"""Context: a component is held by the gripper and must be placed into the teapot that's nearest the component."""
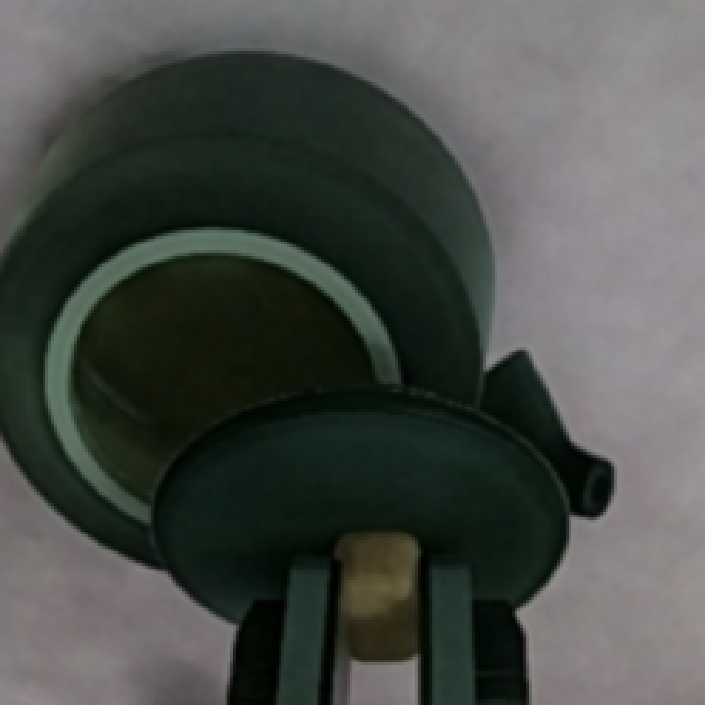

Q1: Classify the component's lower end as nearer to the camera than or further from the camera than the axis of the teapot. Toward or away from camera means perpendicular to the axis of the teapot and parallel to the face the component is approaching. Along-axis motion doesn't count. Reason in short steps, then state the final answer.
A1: Leading end at [360, 478], teapot at [219, 401]
Gap along the axis ≈ 12.7 mm
Pushed straight in, it lands at [360, 434]
Its miss has a component of 14.9 px further from the camera
Scale that way ≈ 5.35 px/mm
Offset = 14.9 / 5.35 = 2.8 mm
So: Further

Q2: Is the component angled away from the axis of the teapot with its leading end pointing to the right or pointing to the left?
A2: Left

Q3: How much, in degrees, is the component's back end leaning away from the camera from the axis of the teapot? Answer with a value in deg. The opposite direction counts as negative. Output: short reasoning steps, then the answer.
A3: If it were straight, the component would be seen about 34° from end-on
It's seen about 50° from end-on
Its back end leans 50 - 34 = 16° further from the camera, so its leading end points nearer to the camera
So: +16

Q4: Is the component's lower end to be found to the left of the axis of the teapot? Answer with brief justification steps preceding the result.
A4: Leading end at [360, 478], teapot at [219, 401]
Gap along the axis ≈ 12.7 mm
Pushed straight in, it lands at [360, 434]
Its miss has a component of 144.8 px to the right
Scale that way ≈ 6.23 px/mm
Offset = 144.8 / 6.23 = 23.2 mm
So: No
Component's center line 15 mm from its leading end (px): [358, 560]
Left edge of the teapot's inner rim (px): [65, 383]
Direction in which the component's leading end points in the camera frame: [0.02, -0.80, 0.61]
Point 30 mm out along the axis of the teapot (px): [190, 512]
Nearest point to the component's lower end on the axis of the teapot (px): [208, 443]
